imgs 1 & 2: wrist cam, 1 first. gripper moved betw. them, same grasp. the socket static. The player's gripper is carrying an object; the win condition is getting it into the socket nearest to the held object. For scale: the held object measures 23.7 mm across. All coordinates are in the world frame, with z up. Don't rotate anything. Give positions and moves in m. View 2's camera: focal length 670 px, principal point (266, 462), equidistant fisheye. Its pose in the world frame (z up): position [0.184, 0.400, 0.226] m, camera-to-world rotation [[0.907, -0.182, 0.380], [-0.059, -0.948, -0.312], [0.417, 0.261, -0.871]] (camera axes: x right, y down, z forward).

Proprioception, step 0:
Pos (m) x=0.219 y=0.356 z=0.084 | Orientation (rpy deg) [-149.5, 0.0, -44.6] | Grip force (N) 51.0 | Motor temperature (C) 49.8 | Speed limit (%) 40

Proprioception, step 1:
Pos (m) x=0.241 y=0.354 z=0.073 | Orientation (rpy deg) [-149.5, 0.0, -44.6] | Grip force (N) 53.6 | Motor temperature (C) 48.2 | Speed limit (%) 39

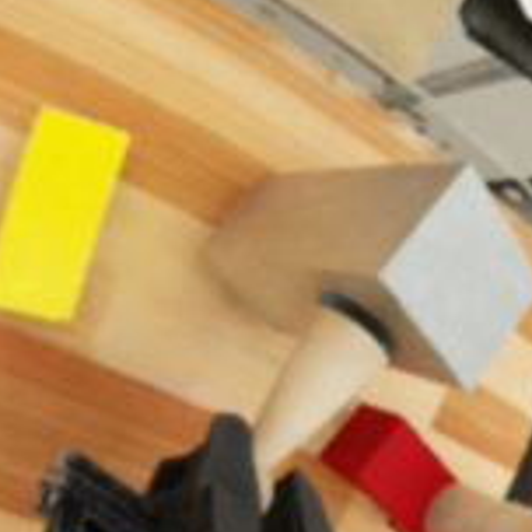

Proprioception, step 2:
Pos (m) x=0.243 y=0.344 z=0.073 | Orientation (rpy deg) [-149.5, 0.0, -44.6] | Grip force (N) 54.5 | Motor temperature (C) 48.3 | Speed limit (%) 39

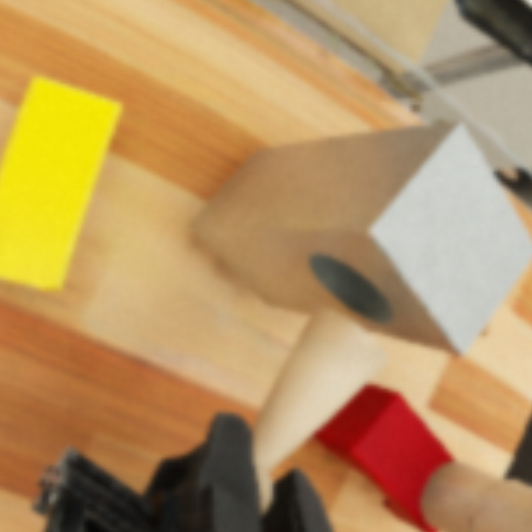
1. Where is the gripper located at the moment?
x=0.243 y=0.344 z=0.073
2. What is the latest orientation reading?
[-149.5, 0.0, -44.6]
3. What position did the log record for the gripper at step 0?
x=0.219 y=0.356 z=0.084
